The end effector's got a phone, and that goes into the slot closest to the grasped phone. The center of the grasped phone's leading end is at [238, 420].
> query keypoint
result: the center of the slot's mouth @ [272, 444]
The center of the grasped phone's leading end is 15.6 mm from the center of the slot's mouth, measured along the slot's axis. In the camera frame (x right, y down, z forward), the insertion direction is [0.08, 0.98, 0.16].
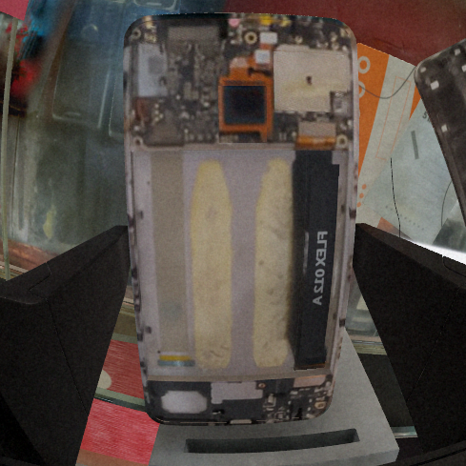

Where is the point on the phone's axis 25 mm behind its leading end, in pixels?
[239, 369]
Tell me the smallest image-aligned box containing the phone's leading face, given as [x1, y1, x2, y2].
[156, 409, 319, 425]
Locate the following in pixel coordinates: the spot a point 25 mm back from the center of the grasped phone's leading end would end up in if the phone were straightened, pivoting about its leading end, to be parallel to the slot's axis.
[235, 371]
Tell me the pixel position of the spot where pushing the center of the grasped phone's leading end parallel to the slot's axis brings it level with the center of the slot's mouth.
[240, 445]
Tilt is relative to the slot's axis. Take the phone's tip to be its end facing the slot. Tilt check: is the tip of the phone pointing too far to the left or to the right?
left
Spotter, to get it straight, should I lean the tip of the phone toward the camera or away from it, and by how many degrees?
Away from the camera, 2°
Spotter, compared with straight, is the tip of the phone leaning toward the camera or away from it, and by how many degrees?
Toward the camera, 2°
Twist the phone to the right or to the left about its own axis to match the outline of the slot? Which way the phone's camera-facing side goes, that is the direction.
Left
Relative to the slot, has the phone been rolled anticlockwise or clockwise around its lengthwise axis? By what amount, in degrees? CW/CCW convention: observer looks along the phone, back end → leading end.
Anticlockwise, 4°
